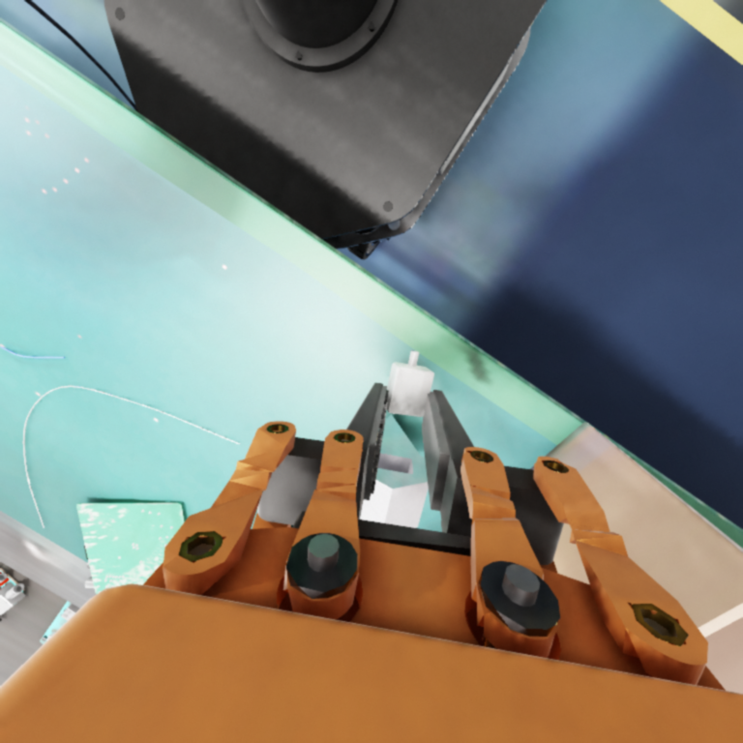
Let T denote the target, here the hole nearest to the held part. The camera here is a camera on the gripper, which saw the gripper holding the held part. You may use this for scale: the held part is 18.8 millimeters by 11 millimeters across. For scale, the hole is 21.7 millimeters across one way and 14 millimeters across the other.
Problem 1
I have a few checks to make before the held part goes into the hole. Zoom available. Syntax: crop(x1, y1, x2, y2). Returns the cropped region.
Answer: crop(320, 300, 530, 510)
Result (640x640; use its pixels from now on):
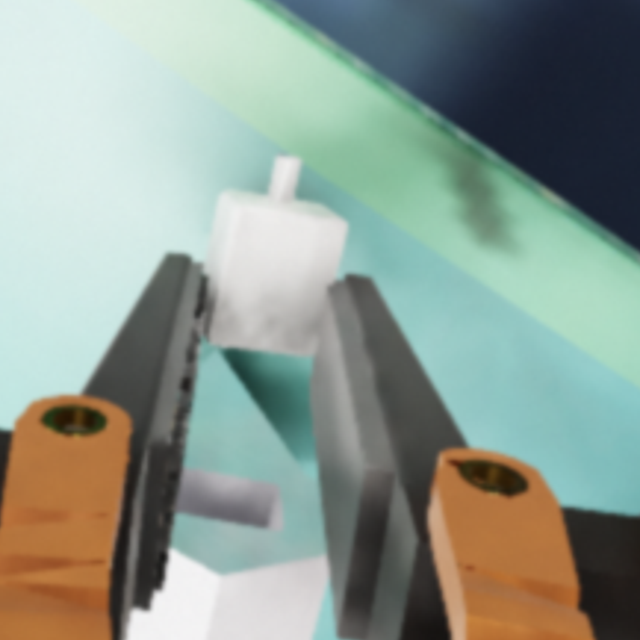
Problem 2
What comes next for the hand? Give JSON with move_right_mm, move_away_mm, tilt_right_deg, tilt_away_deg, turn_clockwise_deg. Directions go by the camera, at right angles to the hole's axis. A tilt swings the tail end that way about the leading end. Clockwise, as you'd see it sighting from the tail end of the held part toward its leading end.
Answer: {"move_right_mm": 0.2, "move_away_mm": -3.0, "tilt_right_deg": -1, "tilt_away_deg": -5, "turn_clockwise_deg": 13}
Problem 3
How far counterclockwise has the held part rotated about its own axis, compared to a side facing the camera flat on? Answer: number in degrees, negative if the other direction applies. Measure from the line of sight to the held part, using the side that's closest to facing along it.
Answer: +20
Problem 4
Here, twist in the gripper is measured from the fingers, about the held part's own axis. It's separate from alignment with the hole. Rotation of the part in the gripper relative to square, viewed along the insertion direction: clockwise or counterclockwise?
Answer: Counterclockwise
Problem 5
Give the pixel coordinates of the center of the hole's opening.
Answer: [218, 495]
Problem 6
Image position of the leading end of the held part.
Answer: [252, 340]
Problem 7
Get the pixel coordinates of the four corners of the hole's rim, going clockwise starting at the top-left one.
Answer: [157, 462], [279, 484], [285, 532], [152, 508]
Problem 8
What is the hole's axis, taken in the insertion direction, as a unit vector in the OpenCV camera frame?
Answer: [-0.17, 0.94, 0.30]
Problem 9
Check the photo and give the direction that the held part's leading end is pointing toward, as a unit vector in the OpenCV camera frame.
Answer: [-0.20, 0.96, 0.22]
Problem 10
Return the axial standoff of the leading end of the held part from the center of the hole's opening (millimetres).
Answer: 27.6 mm
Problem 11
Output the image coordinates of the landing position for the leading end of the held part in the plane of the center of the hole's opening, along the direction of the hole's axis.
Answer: [219, 486]
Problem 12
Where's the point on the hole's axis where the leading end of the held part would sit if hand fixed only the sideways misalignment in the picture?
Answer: [251, 348]
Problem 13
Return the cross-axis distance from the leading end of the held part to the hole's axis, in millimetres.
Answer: 3.0 mm
